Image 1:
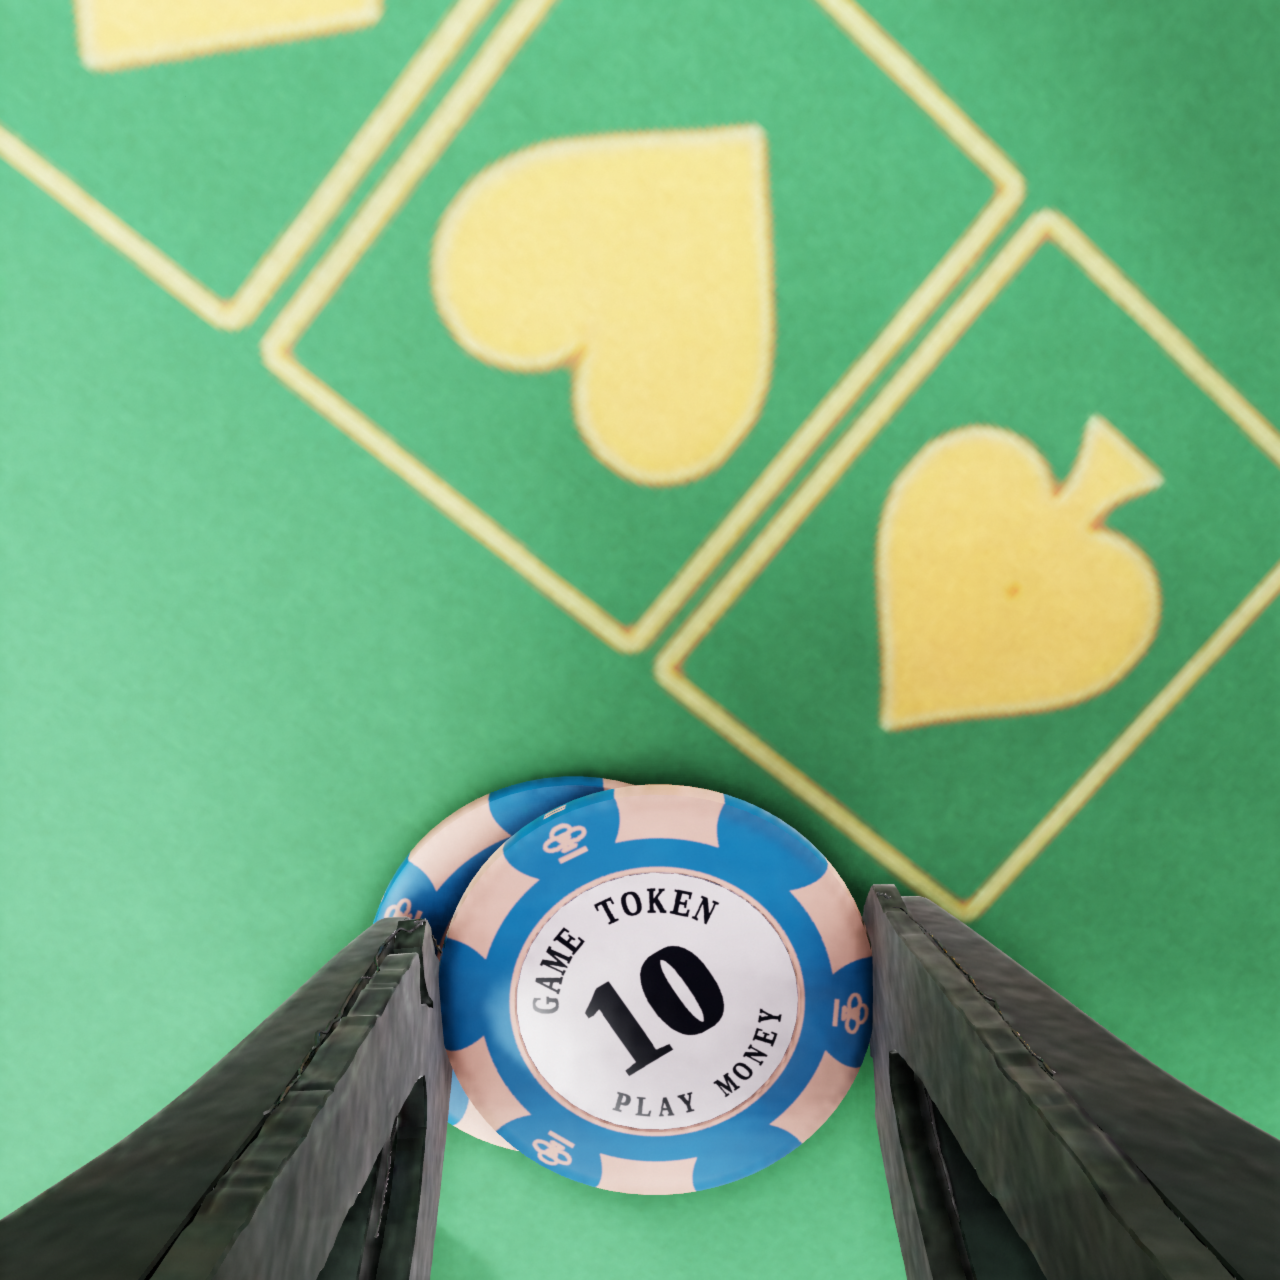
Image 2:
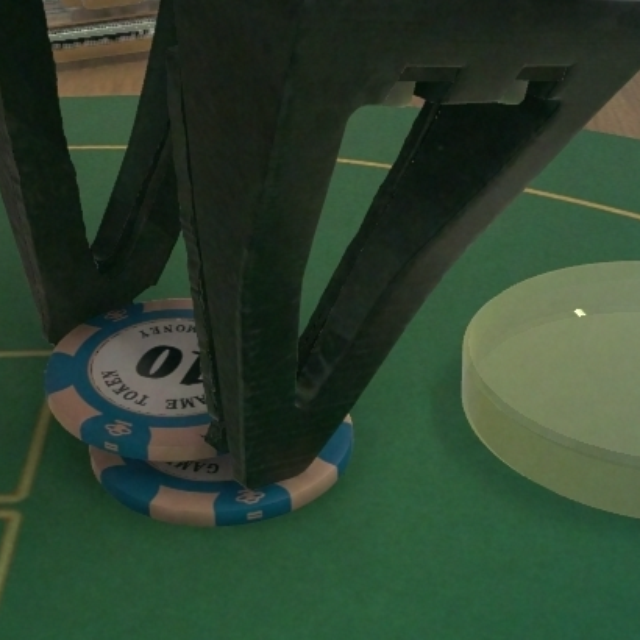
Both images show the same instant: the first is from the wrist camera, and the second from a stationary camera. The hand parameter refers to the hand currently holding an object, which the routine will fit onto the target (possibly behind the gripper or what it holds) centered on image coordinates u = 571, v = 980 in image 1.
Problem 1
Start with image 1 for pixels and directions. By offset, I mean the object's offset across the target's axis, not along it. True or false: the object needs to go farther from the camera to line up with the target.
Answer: True

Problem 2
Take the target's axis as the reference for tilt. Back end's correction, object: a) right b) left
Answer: a

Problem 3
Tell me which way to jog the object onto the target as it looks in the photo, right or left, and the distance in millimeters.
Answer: Left, 8 millimeters

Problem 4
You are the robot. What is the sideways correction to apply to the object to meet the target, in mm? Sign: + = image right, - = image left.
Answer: -8 mm
